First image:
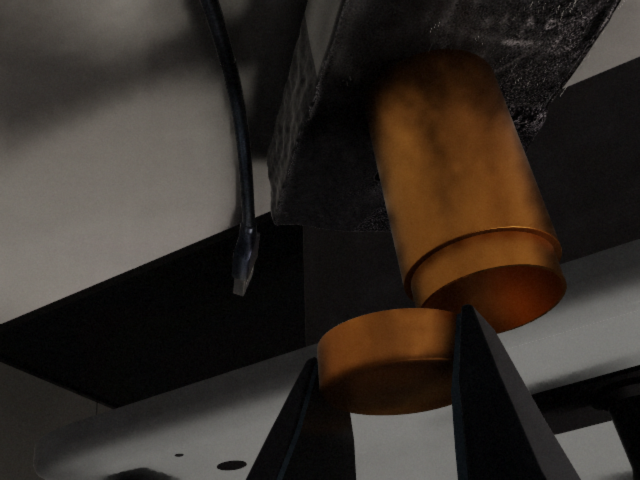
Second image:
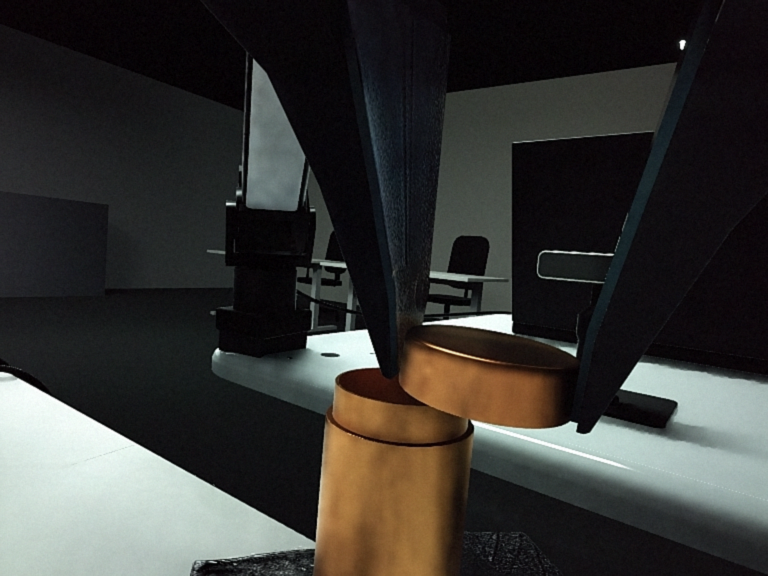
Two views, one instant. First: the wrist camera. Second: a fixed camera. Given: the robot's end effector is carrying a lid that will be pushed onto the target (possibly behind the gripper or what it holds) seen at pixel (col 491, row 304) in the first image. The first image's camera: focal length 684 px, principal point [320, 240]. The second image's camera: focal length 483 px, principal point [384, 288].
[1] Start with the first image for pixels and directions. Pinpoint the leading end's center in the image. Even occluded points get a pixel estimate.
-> [397, 343]
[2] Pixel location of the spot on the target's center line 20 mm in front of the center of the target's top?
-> [519, 397]
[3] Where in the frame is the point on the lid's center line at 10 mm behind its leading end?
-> [403, 389]
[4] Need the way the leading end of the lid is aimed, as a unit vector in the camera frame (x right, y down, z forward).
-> [-0.06, -0.85, 0.53]
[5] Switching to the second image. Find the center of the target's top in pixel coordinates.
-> [402, 383]
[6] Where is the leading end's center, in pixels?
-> [482, 393]
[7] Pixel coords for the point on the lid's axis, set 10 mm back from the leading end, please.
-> [491, 344]
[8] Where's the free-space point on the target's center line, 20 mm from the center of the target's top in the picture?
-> [410, 295]
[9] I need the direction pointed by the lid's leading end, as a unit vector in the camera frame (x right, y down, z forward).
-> [-0.15, 0.98, 0.10]
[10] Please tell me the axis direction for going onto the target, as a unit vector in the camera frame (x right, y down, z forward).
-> [-0.08, 0.99, 0.07]
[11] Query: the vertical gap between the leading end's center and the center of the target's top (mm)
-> 3.2
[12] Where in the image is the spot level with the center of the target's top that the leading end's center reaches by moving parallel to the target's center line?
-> [481, 409]
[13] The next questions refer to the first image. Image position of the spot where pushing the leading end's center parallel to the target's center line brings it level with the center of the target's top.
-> [394, 329]
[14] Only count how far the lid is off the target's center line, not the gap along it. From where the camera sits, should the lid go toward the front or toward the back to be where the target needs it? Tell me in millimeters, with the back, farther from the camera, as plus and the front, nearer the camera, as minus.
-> -1.3 mm
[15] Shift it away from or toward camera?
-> Toward
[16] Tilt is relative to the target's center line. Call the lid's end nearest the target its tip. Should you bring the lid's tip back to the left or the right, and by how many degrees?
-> The left, 4°
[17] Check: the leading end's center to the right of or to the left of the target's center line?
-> Left
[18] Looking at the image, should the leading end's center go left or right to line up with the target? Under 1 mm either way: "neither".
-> Right
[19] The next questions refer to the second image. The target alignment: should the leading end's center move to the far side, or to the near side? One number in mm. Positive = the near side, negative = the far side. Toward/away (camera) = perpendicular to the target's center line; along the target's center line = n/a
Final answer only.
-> -12.1
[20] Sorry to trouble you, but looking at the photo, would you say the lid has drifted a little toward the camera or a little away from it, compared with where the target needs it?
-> toward
